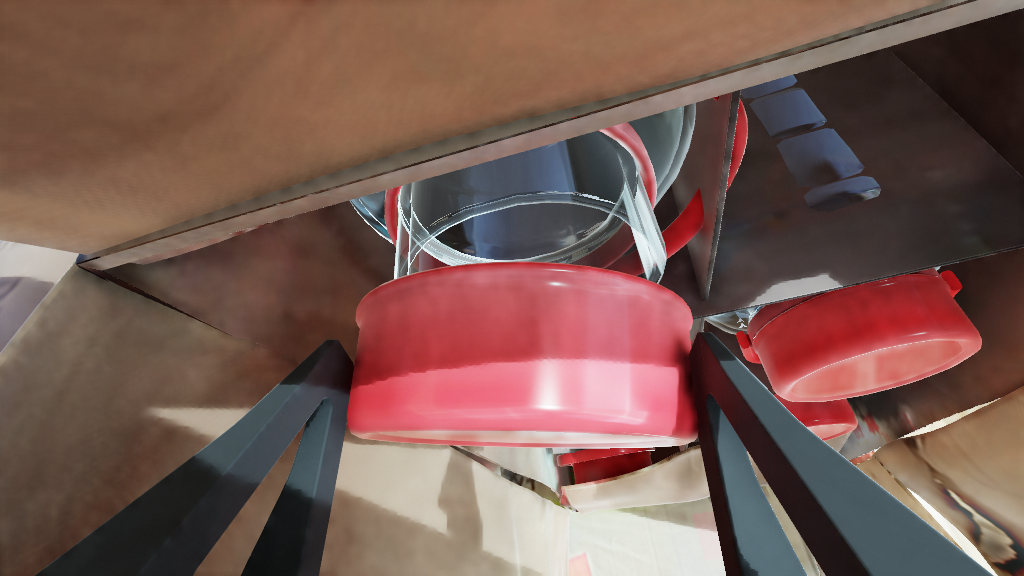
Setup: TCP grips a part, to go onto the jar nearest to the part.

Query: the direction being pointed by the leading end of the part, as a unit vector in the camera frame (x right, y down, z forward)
[0.02, -0.93, 0.38]
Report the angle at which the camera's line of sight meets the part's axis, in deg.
73
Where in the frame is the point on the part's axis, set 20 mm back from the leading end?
(521, 387)
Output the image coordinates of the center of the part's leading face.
(522, 329)
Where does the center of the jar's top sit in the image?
(530, 292)
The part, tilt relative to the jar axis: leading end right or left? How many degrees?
7° right
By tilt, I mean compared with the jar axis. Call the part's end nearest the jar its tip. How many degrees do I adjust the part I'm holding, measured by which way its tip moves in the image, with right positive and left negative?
-7°
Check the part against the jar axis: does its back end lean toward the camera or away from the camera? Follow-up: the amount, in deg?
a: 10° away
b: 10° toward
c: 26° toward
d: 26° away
a
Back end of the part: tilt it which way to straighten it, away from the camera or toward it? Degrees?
Toward the camera, 10°
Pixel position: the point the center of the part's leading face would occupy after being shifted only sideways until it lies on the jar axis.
(535, 329)
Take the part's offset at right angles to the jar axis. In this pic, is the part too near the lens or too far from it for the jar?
Too near
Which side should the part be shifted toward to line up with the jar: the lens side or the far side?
the far side
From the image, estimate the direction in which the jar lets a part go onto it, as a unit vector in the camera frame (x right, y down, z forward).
[-0.09, -0.83, 0.54]
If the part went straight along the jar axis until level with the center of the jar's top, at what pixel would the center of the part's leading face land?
(518, 292)
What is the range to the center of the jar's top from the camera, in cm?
15.9 cm
